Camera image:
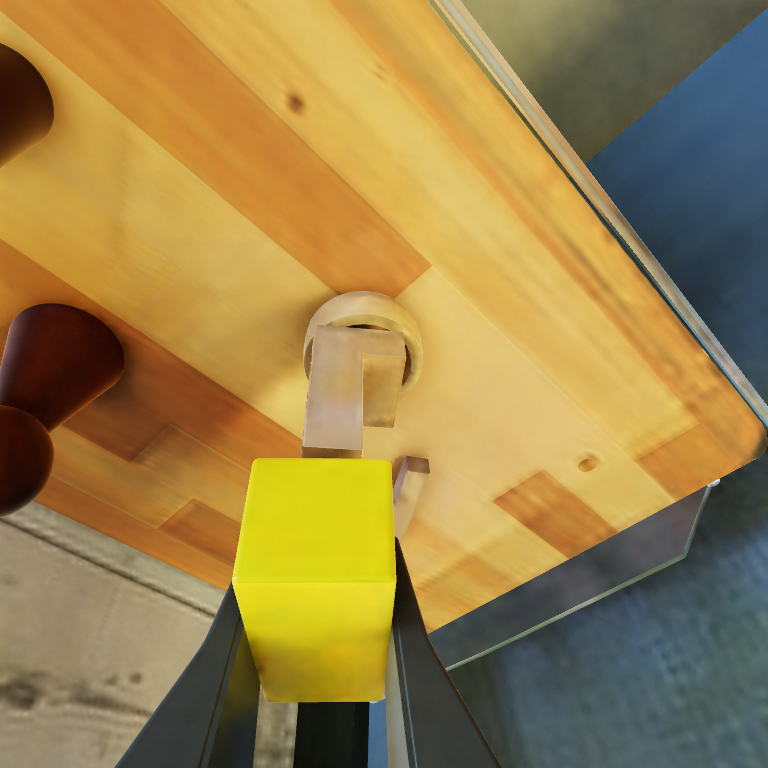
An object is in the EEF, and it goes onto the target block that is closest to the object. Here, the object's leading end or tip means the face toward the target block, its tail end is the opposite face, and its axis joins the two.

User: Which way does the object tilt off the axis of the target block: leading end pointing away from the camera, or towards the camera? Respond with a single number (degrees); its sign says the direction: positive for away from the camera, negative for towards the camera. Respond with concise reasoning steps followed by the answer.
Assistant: Leading end at [326, 534]
20 mm back along its center line: [322, 614]
If it were straight, that would be at [322, 609]
The difference has a component of 5.4 px away from the camera
At about 2.57 px/mm, that's 5.4 / 2.57 = 2.1 mm
Its tail end leans asin(2.1 / 20) = 6° that way, so its leading end points towards the camera
Answer: -6

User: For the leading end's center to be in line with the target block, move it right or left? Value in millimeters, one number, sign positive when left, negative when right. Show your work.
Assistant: Leading end at [326, 534], target block at [329, 489]
Gap along the axis ≈ 14.3 mm
Pushed straight on, it lands at [328, 490]
Its miss has a component of 1.1 px left
Scale that way ≈ 3.83 px/mm
Offset = 1.1 / 3.83 = 0.3 mm
Answer: -0.3

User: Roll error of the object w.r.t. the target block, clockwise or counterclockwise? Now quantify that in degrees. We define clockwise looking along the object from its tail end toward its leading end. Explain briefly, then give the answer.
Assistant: Across its leading end, its midline runs from [266, 534] to [385, 534]
Matched to the target block, that would run from [266, 532] to [385, 536]
So it's rolled about 4° counterclockwise
Answer: 4° counterclockwise

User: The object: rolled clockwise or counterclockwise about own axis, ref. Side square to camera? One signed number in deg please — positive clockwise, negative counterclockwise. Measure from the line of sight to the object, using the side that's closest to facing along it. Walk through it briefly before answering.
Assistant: Across its leading end, its midline runs from [266, 534] to [385, 534]
Square to the camera, that would run from [266, 532] to [385, 536]
So it's rolled about 3° counterclockwise
Answer: -3

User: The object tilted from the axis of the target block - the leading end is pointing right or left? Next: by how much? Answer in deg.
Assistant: 0°
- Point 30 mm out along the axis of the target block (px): [324, 591]
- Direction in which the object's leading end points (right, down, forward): [-0.02, -0.69, 0.72]
